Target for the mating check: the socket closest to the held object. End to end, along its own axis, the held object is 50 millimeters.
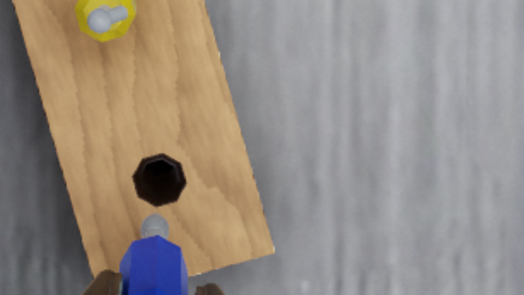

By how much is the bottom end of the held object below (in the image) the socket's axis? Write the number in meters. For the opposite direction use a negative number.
+0.0020
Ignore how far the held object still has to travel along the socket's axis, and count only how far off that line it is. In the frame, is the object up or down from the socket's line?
It's down from the line in the frame.
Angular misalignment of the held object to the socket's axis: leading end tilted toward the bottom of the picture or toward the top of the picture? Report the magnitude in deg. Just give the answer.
8.1° up
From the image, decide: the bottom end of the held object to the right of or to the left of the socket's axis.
left
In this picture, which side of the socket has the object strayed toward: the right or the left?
It has strayed toward the left.
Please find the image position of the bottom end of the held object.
(155, 217)
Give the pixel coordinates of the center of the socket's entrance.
(159, 180)
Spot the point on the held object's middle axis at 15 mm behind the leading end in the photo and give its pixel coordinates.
(153, 259)
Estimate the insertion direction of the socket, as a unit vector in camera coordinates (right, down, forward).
[0.01, -0.06, 1.00]
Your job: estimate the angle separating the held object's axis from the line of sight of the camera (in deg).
23.6
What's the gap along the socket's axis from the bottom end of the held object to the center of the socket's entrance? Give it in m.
Hard to tell from nearly end-on: roughly 0.0120 to 0.0320 m. A look from the side would help.
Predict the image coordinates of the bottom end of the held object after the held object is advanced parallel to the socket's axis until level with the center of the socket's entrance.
(155, 191)
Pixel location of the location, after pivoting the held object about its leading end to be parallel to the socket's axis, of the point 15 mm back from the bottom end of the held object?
(155, 245)
